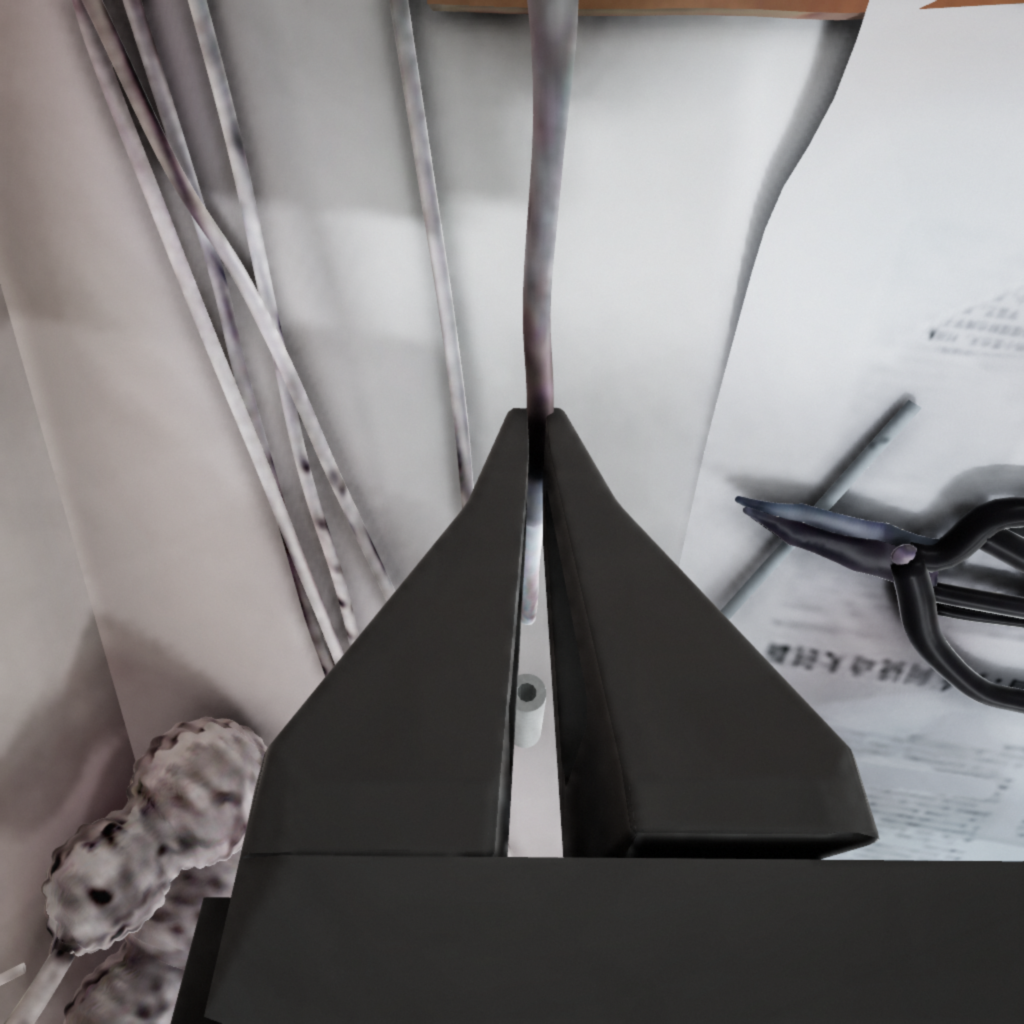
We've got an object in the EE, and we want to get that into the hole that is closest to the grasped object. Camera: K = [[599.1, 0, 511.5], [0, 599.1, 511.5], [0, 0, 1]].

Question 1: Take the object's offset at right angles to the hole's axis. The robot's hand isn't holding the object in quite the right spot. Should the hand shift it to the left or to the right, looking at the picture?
It should shift it to the right.

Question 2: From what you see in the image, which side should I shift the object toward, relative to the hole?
The right

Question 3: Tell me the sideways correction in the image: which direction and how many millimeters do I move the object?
Right, 1.2 mm

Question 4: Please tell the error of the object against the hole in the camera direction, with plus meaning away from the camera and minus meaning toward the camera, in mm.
+9.1 mm

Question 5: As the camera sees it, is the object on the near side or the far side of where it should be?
the far side
